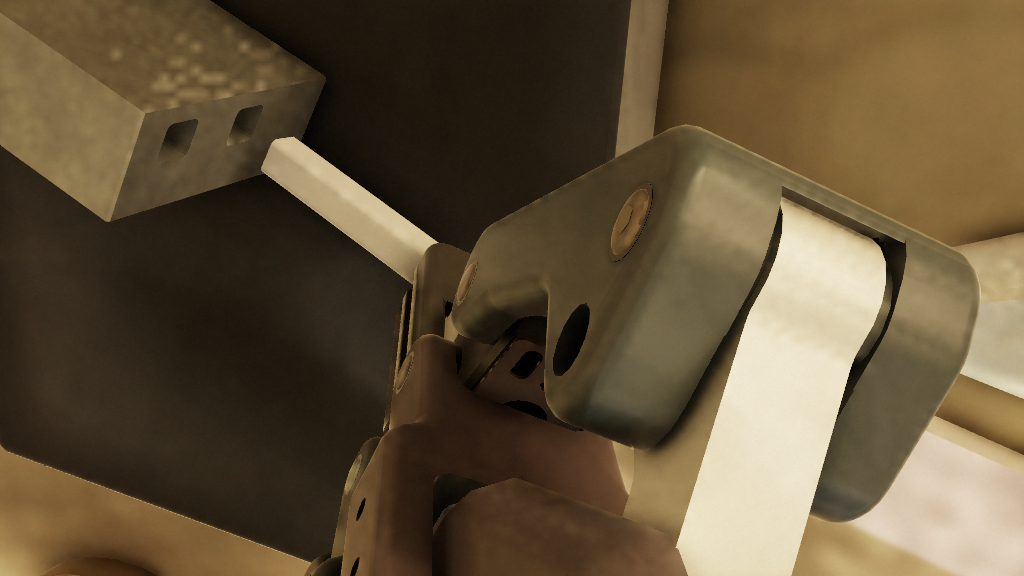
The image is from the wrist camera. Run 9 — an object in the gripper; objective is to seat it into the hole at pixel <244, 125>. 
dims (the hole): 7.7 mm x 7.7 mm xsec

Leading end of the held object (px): (278, 154)
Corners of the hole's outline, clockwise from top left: (238, 109), (264, 104), (250, 140), (224, 146)
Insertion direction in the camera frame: [-0.82, -0.55, 0.17]
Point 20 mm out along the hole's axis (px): (332, 184)
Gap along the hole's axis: 5.5 mm
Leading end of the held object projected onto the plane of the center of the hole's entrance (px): (255, 138)
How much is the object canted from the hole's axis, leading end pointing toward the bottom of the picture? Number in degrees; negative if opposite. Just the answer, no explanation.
-2.1
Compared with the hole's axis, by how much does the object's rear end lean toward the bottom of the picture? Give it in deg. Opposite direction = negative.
2.1
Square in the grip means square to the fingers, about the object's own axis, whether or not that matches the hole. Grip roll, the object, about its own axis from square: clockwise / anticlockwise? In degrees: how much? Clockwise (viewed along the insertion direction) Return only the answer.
0.4 degrees clockwise
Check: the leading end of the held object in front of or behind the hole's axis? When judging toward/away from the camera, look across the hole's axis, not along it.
Behind
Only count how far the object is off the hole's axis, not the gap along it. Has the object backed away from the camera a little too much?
Yes
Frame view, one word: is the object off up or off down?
down
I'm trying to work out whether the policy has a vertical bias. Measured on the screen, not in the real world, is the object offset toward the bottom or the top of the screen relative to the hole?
Bottom
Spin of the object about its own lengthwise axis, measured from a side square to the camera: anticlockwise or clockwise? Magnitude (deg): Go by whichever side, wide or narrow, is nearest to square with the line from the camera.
27.2 degrees anticlockwise
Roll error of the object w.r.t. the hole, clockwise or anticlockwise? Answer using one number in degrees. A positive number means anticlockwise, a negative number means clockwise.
-1.5
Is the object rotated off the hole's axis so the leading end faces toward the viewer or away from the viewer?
Away
